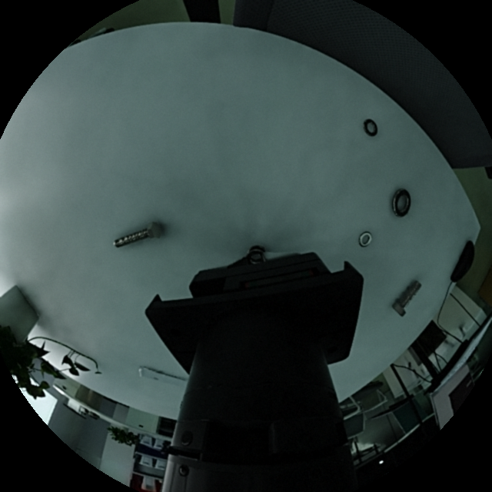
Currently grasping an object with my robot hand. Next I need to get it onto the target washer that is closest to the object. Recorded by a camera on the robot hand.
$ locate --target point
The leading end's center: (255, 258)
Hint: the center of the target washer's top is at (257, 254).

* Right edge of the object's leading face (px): (266, 256)
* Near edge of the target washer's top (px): (255, 246)
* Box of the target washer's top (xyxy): [247, 245, 266, 262]
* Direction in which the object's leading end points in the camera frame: [0.02, -0.41, 0.91]
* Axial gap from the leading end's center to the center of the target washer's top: 14.3 mm
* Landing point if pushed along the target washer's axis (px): (254, 251)
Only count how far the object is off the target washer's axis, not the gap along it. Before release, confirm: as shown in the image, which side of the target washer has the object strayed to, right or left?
Left
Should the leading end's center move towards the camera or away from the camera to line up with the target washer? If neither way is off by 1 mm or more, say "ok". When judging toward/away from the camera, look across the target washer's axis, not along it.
Away
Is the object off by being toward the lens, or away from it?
Toward the lens, 3.5 mm.
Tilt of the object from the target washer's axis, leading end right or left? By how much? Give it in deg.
3° right
